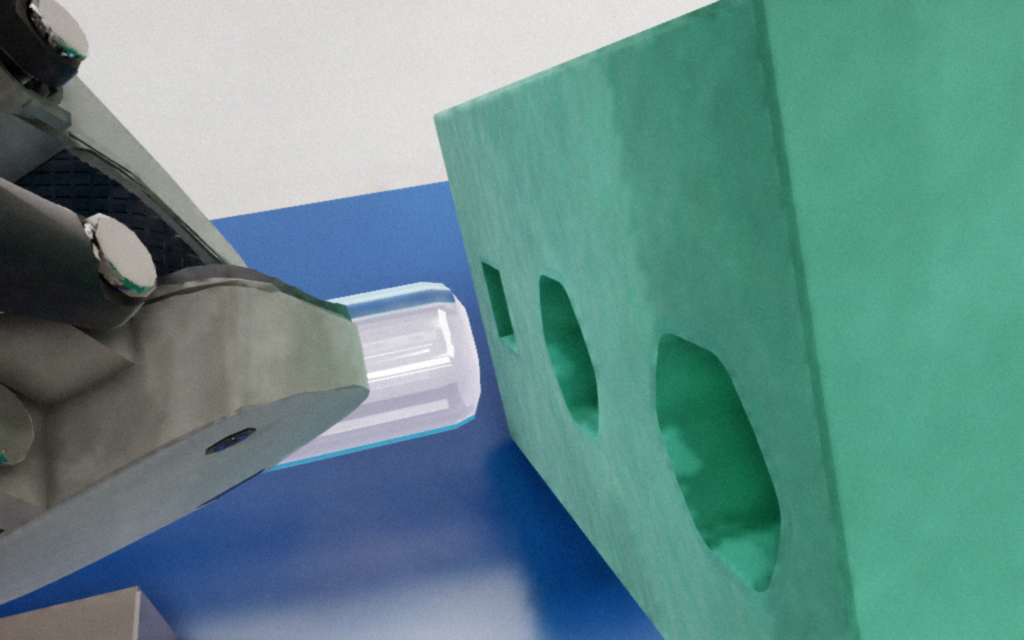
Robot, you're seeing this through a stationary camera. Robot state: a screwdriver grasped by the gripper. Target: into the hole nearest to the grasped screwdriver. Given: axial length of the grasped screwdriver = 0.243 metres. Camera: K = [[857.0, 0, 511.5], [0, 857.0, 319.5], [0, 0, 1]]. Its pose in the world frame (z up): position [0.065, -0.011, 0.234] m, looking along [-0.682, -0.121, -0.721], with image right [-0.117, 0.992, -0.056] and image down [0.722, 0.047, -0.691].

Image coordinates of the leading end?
[470, 347]

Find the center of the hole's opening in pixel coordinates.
[567, 355]

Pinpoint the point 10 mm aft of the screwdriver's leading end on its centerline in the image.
[405, 361]

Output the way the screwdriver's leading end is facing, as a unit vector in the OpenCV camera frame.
[0.96, -0.20, 0.21]

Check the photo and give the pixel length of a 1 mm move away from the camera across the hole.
1.4

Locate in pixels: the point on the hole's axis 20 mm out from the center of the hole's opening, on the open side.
[453, 388]

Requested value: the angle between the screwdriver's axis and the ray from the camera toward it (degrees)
81°

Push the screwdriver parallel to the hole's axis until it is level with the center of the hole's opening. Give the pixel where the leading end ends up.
[573, 318]

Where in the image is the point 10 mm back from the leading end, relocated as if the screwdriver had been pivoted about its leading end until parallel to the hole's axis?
[406, 365]

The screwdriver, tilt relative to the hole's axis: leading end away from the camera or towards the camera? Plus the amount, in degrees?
away, 2°

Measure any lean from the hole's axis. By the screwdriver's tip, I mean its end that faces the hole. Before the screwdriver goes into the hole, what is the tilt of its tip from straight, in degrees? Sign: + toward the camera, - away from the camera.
-2°

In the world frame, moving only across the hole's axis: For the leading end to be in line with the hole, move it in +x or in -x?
-x

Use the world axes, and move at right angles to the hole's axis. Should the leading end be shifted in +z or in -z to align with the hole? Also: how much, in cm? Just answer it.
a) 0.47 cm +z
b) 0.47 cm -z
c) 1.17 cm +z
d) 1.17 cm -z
d

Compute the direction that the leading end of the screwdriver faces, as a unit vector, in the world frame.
[-0.40, 0.92, -0.07]

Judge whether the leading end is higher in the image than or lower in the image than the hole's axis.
higher

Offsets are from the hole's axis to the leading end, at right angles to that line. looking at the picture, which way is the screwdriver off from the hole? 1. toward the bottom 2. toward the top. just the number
2

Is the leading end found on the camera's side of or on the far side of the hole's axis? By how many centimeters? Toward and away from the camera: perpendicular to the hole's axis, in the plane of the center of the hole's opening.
camera's side, 1.07 cm

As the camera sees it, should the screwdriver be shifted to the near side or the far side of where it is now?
the far side

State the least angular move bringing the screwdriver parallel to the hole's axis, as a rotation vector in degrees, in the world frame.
[4, 2, 2]

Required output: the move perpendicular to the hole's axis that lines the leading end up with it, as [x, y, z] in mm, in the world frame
[-2.5, -1.2, -11.7]

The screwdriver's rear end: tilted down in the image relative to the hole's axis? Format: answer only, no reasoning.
no

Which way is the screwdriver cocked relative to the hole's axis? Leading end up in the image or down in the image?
down
